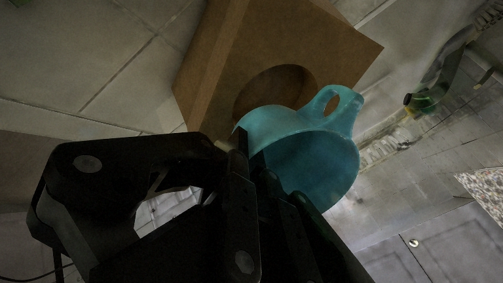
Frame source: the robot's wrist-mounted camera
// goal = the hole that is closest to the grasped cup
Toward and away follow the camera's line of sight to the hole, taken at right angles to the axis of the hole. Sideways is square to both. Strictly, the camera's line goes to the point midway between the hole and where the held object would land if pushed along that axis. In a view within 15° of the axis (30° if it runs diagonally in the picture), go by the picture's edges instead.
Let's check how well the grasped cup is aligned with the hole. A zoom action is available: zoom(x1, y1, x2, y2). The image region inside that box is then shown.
zoom(180, 40, 410, 270)
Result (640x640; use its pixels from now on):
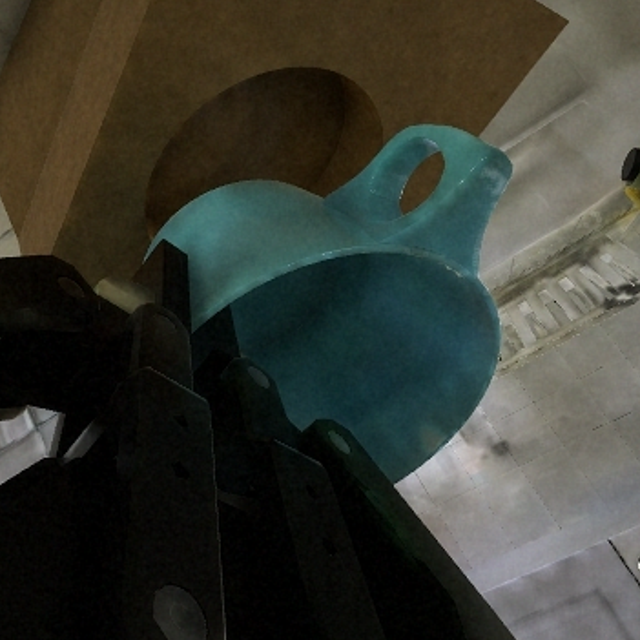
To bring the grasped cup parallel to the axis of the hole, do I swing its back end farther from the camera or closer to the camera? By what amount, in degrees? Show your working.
If it were straight, the grasped cup would be seen about 49° from end-on
It's seen about 40° from end-on
Its back end leans 49 - 40 = 9° closer to the camera, so its leading end points farther from the camera
=> 9° farther
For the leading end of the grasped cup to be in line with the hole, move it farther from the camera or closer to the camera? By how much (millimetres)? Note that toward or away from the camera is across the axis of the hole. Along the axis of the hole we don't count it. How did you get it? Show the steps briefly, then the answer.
Leading end at (240, 269), hole at (268, 189)
Gap along the axis ≈ 9.2 mm
Pushed straight in, it lands at (230, 251)
Its miss has a component of 32.5 px farther from the camera
Scale that way ≈ 2.13 px/mm
Offset = 32.5 / 2.13 = 15.3 mm
=> 15.3 mm closer
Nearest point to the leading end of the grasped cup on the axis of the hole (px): (280, 207)
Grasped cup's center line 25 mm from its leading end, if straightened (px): (270, 324)
